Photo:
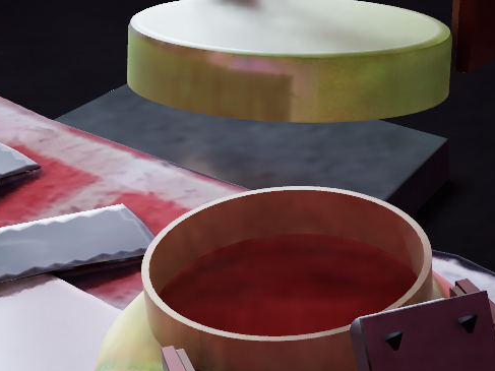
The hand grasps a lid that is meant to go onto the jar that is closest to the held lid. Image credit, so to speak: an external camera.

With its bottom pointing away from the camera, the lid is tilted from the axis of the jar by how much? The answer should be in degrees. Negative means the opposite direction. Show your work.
Bottom at (287, 83)
10 mm back along its center line: (288, 45)
If it were straight, that would be at (284, 48)
The difference has a component of 3.6 px away from the camera
At about 1.61 px/mm, that's 3.6 / 1.61 = 2.2 mm
Its upper end leans asin(2.2 / 10) = 13° that way, so its bottom points towards the camera
Answer: -13
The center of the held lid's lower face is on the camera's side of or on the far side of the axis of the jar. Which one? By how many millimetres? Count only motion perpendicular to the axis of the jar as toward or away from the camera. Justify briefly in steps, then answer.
Bottom at (287, 83), jar at (285, 257)
Gap along the axis ≈ 44.7 mm
Pushed straight on, it lands at (297, 228)
Its miss has a component of 27.9 px away from the camera
Scale that way ≈ 1.9 px/mm
Offset = 27.9 / 1.9 = 14.7 mm
Answer: Far side, 14.7 mm
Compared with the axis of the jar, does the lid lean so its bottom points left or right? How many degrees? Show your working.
Bottom at (287, 83)
10 mm back along its center line: (288, 45)
If it were straight, that would be at (284, 48)
The difference has a component of 4.2 px right
At about 3.85 px/mm, that's 4.2 / 3.85 = 1.1 mm
Its upper end leans asin(1.1 / 10) = 6° that way, so its bottom points left
Answer: Left, 6°
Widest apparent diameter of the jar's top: 291 px
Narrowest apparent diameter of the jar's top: 154 px
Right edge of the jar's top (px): (432, 247)
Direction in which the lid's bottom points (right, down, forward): [-0.02, 0.95, 0.31]
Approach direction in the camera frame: [0.09, 0.85, 0.52]
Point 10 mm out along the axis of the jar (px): (283, 225)
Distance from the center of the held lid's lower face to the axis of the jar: 15.1 mm
